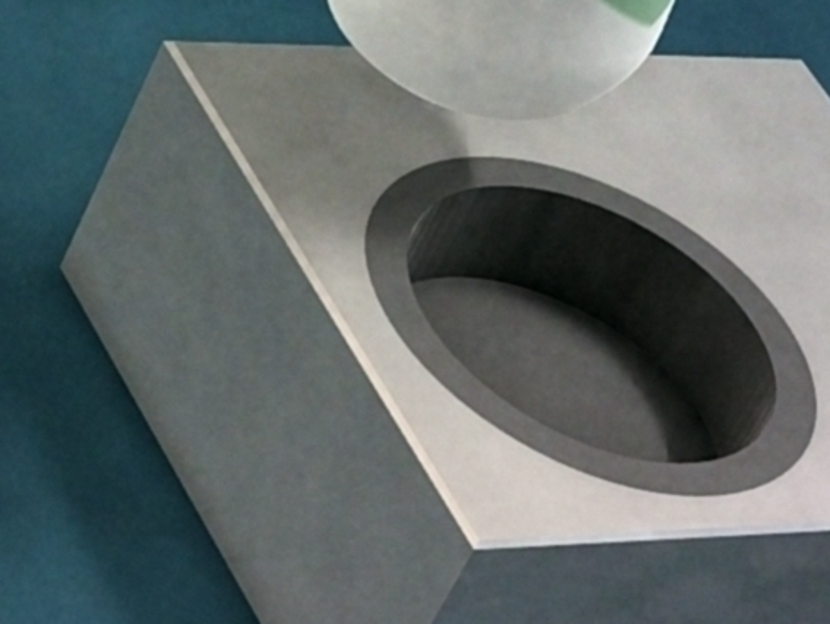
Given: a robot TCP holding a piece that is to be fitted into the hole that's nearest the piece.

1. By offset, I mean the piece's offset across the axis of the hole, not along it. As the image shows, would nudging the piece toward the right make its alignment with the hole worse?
No

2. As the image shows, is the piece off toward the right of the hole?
No

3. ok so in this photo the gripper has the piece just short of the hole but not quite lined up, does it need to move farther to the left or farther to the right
farther to the right

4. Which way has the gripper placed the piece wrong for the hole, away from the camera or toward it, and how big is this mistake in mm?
Away from the camera, 12.6 mm.

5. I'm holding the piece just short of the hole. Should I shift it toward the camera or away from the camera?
I should shift it toward the camera.

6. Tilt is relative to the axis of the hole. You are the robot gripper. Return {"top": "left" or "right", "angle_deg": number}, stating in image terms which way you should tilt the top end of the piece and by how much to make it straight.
{"top": "right", "angle_deg": 5}

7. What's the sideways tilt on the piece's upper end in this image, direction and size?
Left, 5°

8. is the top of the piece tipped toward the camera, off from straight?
no

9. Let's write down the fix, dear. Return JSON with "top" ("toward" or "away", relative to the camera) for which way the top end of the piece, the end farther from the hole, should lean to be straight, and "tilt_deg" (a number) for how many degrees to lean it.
{"top": "toward", "tilt_deg": 3}
